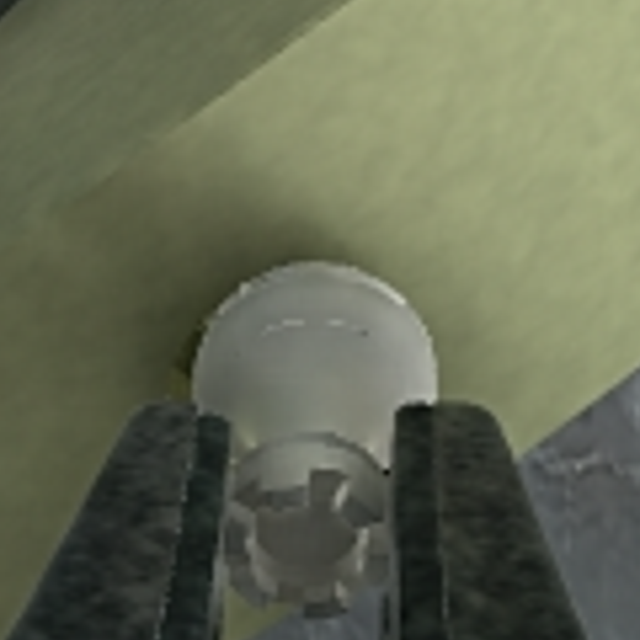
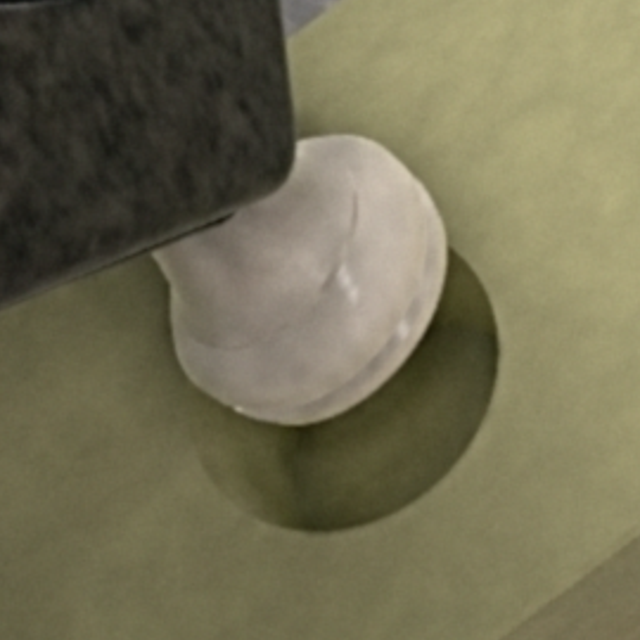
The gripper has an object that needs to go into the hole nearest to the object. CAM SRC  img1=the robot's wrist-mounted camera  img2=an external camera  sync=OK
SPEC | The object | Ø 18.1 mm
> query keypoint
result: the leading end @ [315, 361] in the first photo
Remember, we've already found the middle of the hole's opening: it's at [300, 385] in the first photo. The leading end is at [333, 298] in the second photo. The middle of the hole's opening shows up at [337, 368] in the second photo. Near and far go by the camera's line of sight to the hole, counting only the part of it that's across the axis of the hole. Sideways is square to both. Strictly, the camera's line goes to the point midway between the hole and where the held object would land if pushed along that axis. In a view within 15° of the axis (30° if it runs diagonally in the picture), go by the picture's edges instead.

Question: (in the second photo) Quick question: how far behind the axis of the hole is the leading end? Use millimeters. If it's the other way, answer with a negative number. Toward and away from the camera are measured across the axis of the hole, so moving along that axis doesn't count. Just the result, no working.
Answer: 2.4

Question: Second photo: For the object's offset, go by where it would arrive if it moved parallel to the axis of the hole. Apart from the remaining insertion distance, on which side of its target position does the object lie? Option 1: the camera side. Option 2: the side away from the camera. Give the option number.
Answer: 2

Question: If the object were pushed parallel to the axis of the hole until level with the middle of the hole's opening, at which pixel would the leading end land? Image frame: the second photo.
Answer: [348, 315]

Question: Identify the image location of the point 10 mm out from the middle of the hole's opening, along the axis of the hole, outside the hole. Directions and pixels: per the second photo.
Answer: [271, 302]

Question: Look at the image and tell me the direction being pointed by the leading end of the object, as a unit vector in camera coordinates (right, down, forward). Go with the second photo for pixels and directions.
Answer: [0.54, 0.44, 0.72]

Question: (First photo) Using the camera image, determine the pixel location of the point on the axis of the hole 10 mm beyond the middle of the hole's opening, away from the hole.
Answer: [333, 452]

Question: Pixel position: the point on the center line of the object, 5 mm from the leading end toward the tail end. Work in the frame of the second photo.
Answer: [282, 260]

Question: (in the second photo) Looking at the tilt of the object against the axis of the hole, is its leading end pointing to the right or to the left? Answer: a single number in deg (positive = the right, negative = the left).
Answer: 8

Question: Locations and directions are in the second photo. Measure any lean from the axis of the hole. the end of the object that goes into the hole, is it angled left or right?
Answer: right

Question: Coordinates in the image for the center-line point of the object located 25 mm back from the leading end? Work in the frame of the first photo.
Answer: [306, 529]

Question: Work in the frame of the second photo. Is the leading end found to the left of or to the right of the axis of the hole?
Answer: right

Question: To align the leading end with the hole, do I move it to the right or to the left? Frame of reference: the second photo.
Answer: left

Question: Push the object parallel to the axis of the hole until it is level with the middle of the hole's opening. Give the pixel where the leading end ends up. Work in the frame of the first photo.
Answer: [307, 346]

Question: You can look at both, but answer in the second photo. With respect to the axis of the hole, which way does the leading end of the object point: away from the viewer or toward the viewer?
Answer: toward

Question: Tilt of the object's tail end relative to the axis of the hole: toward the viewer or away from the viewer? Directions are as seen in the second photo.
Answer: away

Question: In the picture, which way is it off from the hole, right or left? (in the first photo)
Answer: right

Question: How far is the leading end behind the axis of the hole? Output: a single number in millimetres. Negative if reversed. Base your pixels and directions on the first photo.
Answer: -3.2

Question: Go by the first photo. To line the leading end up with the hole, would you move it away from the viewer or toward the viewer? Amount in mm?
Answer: away, 3.2 mm

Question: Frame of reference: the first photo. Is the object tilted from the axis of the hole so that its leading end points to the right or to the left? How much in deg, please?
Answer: right, 12°

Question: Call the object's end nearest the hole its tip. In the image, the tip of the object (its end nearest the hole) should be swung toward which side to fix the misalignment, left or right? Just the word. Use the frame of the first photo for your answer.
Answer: left
